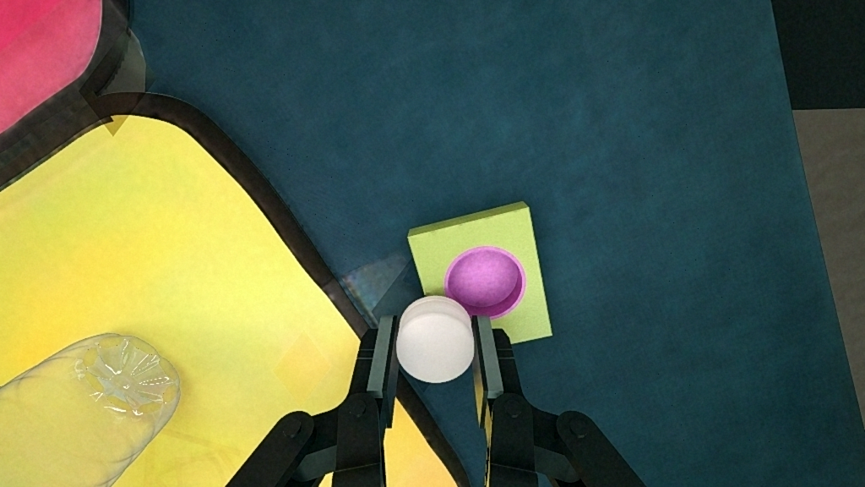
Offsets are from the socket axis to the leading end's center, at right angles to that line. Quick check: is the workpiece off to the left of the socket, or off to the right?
It's off to the left.

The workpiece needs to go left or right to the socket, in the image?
Right

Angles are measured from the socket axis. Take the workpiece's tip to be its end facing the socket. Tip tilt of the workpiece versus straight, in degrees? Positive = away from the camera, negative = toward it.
+3°

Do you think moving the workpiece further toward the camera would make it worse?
No

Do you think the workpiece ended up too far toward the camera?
No

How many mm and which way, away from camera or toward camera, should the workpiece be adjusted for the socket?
12.2 mm toward the camera.
